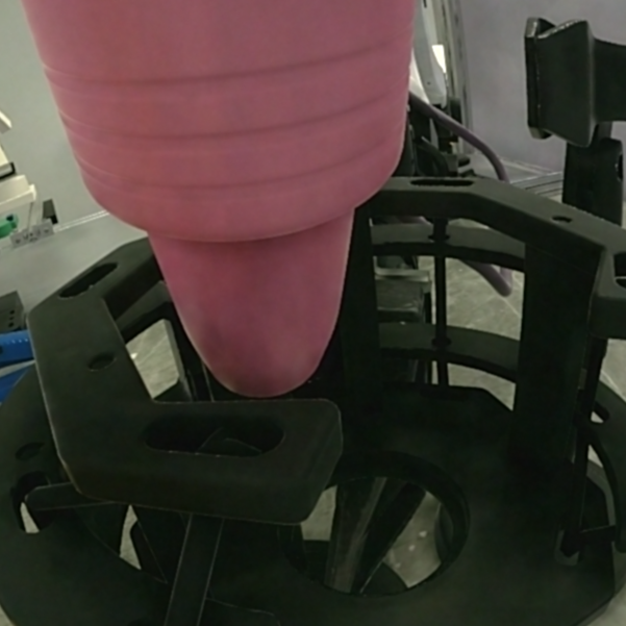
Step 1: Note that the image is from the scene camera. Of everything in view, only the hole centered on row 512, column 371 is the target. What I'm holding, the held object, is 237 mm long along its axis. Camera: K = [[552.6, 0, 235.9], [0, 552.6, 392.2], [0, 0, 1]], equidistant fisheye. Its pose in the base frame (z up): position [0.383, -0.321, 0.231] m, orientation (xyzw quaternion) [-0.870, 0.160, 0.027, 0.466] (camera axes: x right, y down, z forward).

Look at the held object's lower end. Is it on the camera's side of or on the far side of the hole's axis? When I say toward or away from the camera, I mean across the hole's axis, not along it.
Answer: Far side

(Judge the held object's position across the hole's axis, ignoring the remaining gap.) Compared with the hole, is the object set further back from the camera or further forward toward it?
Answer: Further back

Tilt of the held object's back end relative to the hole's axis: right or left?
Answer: Right

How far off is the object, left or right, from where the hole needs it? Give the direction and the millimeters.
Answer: 13.3 mm left

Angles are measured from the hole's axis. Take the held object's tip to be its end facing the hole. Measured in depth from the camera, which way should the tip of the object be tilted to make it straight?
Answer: Toward the camera

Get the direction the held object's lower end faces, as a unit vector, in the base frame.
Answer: [0.02, 0.37, -0.93]

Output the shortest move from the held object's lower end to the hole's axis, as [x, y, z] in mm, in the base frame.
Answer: [10.3, -11.8, 0.0]

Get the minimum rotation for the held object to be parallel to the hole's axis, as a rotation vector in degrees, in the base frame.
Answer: [-22, 1, 0]

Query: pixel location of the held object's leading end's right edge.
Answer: [321, 349]

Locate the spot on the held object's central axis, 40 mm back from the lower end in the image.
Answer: [235, 103]

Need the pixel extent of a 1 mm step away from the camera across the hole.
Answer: 4.5

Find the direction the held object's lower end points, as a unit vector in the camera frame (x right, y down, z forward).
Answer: [0.11, 0.55, 0.83]

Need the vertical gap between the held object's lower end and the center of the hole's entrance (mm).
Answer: 27.9 mm

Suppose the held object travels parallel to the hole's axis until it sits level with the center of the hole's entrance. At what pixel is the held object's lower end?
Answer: [290, 487]
